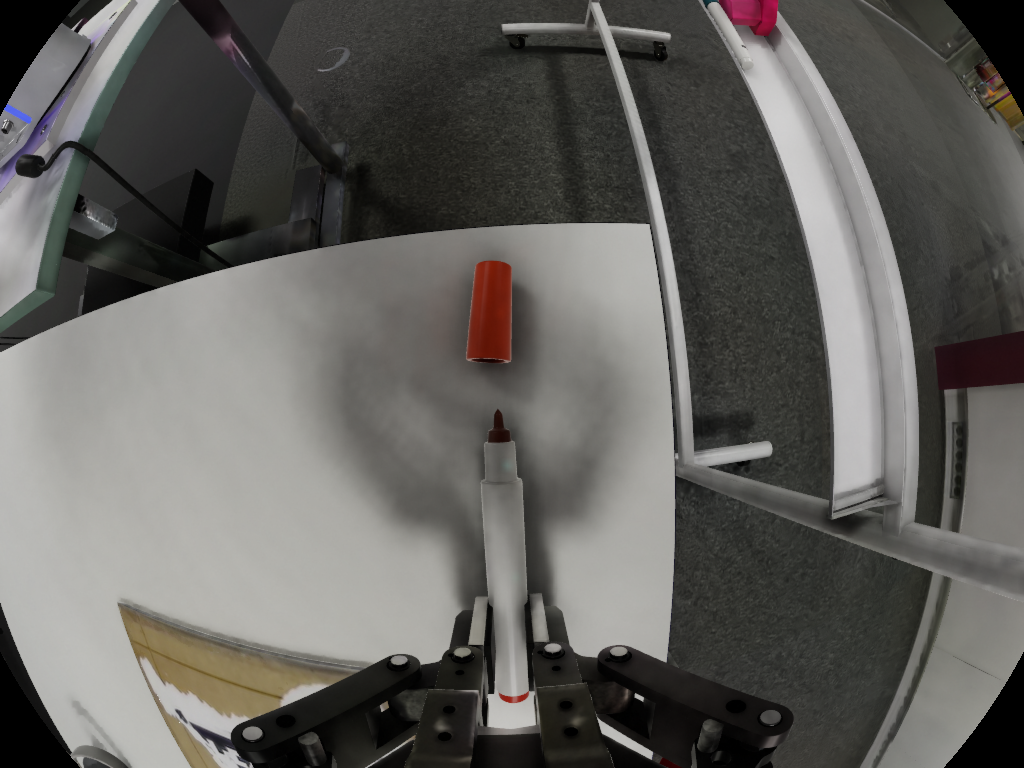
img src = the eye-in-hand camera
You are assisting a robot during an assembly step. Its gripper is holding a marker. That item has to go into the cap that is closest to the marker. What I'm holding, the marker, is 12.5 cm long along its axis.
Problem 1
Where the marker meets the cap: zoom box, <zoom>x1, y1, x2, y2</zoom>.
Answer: <zoom>430, 320, 600, 490</zoom>
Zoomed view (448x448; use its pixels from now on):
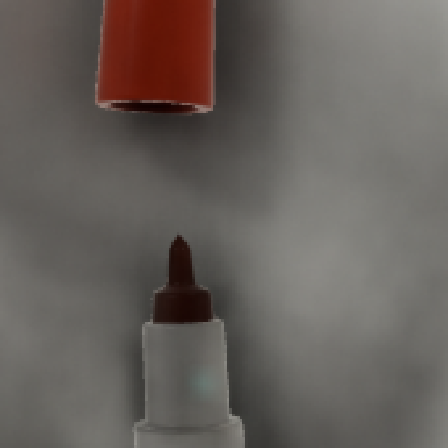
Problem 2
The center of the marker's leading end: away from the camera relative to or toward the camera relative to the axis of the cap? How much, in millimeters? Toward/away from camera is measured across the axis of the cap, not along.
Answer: Unclear from this view: somewhere between 7.0 mm toward and 7.0 mm away. I'd look again from closer, or from another side.
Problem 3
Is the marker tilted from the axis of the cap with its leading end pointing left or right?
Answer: Left
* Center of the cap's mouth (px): (154, 107)
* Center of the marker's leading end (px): (178, 232)
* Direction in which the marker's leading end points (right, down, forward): [-0.05, -1.00, 0.06]
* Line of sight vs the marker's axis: 90 degrees
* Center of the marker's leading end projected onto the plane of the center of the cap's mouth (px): (184, 108)
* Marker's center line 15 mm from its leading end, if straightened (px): (174, 342)
